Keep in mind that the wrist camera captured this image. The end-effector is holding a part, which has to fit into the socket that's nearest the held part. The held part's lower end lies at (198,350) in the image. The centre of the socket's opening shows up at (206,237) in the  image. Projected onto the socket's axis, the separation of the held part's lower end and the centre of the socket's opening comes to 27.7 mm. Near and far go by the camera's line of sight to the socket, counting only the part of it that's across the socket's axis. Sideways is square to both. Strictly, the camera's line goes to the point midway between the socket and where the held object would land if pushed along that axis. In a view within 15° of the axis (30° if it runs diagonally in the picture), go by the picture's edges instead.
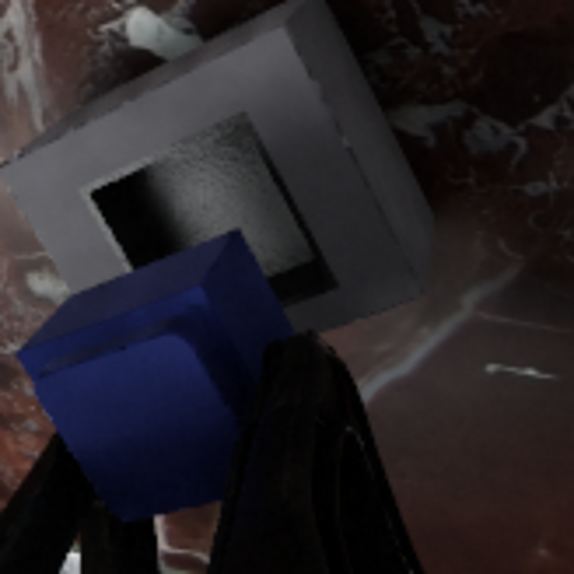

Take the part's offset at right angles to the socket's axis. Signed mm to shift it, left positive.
8 mm
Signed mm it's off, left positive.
-8 mm
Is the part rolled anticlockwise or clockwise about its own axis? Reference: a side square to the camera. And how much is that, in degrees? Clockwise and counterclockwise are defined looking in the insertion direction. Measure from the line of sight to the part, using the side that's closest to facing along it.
35° clockwise
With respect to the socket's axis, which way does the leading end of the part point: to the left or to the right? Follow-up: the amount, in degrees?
2° right
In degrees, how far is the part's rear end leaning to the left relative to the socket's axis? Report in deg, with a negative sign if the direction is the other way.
2
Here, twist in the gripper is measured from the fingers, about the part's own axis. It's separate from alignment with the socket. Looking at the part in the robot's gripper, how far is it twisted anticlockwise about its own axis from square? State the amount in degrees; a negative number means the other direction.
0
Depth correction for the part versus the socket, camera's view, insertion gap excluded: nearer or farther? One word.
nearer
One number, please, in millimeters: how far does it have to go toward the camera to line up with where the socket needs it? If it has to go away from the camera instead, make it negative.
+2 mm
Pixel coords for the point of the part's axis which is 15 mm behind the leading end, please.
(167,400)
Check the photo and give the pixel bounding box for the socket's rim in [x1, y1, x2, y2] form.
[88, 121, 328, 339]
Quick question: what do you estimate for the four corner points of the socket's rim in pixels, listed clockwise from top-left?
(88,192), (241,121), (328,283), (175,339)
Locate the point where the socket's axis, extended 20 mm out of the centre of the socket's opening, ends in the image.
(173,288)
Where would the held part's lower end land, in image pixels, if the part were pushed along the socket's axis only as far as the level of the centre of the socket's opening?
(240,271)
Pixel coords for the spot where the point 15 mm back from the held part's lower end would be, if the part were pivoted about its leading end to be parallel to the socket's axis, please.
(169,403)
